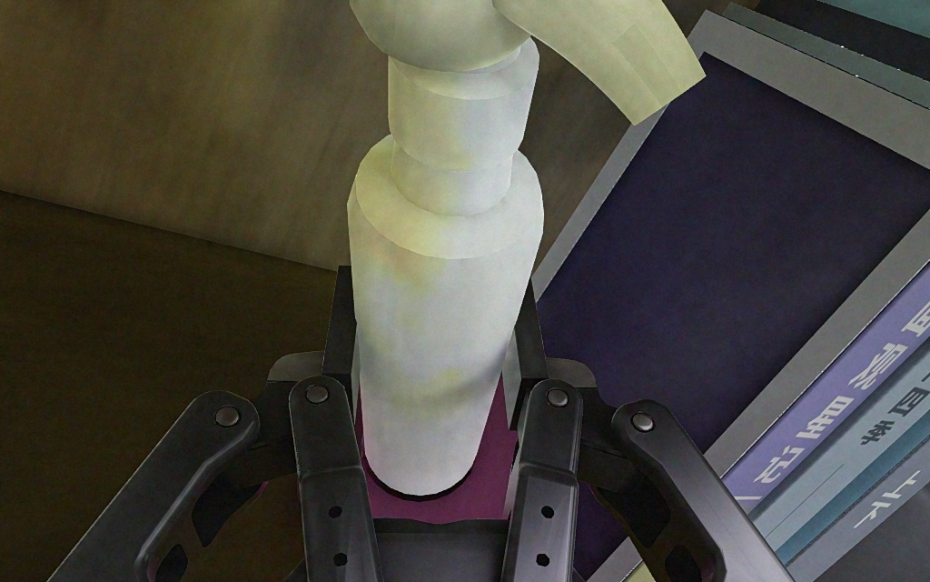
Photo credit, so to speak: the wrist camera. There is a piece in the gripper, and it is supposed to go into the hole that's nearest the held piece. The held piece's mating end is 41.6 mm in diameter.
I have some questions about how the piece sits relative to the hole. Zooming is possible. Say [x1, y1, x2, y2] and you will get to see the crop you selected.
[250, 140, 670, 560]
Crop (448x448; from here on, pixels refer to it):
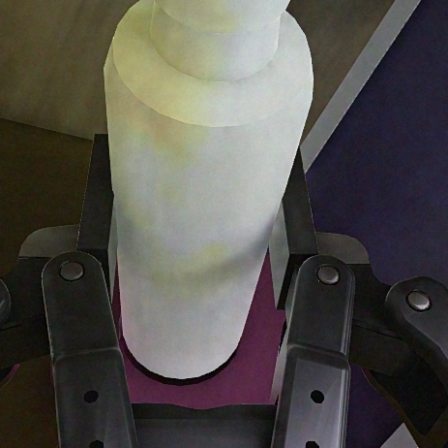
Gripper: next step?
Move the piece 0.8 mm nearer to the camera. Then slide it straight in.
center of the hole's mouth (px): (181, 323)
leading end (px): (183, 319)
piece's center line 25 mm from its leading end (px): (187, 288)
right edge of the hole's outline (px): (243, 333)
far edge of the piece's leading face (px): (192, 265)
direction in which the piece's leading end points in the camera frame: [-0.10, 0.58, 0.81]
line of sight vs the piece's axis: 22 degrees
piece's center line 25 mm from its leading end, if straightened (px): (188, 289)
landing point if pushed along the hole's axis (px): (182, 321)
